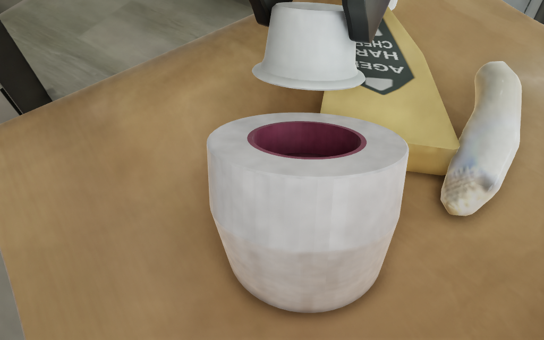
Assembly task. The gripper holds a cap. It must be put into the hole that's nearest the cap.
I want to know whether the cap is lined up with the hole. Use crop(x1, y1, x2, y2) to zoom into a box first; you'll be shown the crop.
crop(190, 0, 420, 230)
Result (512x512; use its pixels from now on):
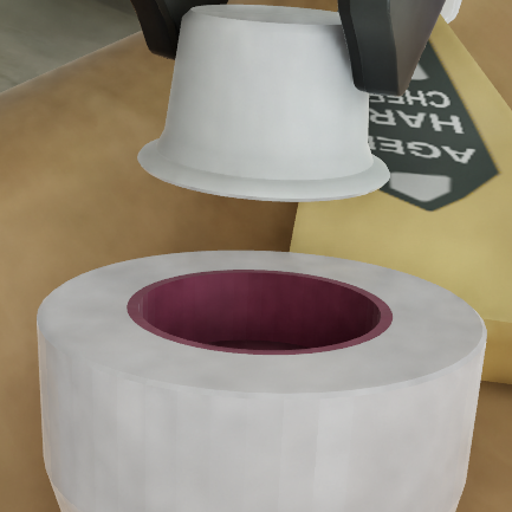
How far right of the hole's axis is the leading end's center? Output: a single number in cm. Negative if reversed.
-0.04
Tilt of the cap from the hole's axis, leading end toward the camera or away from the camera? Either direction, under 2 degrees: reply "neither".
away
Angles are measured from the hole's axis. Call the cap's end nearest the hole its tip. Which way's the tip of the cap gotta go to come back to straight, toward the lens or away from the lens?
Toward
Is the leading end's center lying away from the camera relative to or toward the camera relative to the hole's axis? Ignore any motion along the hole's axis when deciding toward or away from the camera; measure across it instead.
toward
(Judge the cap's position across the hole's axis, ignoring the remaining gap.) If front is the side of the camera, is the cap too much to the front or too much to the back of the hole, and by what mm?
Too much to the front, 1.7 mm.
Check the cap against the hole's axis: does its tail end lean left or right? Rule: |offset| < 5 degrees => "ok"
ok
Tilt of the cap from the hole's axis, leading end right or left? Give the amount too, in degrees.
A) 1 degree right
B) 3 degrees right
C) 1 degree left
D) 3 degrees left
D
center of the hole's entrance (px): [258, 306]
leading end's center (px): [262, 166]
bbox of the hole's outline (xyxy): [138, 272, 380, 350]
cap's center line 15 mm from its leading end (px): [271, 66]
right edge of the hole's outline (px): [381, 311]
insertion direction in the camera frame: [-0.01, 0.92, 0.39]
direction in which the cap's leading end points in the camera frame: [-0.05, 0.89, 0.45]
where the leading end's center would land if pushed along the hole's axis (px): [256, 310]
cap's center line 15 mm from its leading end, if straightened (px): [267, 65]
